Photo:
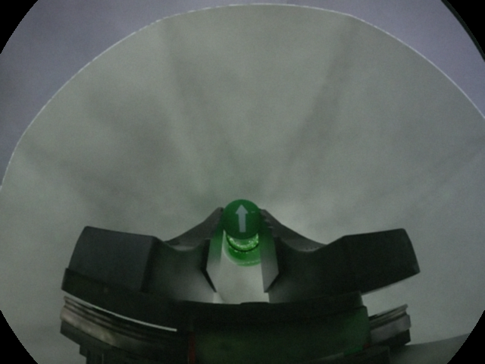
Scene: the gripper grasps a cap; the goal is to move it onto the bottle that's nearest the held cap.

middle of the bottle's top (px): [243, 231]
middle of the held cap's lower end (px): [241, 221]
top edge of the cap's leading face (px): [241, 203]
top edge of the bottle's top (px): [243, 216]
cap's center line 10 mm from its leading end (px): [241, 219]
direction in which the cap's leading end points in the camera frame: [-0.03, 0.38, 0.92]
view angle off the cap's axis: 11°

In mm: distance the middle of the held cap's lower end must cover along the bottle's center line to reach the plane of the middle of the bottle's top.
Unclear when looking along the axis: about 0 to 8 mm. A side view would settle it.
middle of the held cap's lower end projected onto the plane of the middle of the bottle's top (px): [241, 222]
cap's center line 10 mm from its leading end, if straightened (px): [240, 219]

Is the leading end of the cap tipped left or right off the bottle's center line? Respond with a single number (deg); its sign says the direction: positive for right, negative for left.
-6

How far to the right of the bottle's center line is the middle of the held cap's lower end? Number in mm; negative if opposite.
-1.0

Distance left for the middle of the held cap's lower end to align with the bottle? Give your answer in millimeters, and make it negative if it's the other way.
-1.0

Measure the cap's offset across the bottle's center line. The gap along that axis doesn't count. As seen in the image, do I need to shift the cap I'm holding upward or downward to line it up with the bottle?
downward

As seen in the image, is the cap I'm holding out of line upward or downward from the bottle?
upward
